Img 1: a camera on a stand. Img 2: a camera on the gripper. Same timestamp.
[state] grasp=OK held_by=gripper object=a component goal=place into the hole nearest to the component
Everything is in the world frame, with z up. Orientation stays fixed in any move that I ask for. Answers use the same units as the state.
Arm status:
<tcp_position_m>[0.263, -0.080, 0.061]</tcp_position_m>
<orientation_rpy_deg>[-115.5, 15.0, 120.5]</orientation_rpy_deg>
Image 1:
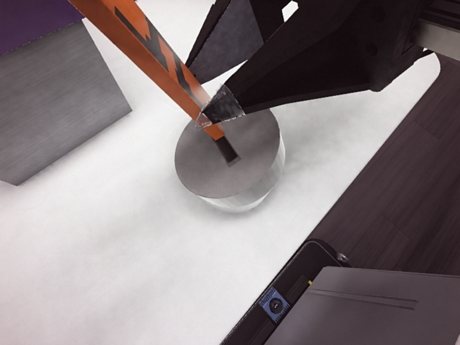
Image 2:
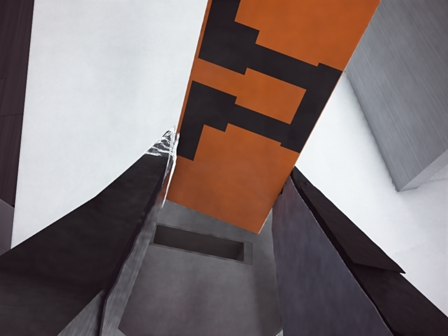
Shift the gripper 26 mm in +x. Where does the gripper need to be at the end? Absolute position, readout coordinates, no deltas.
[0.289, -0.080, 0.061]
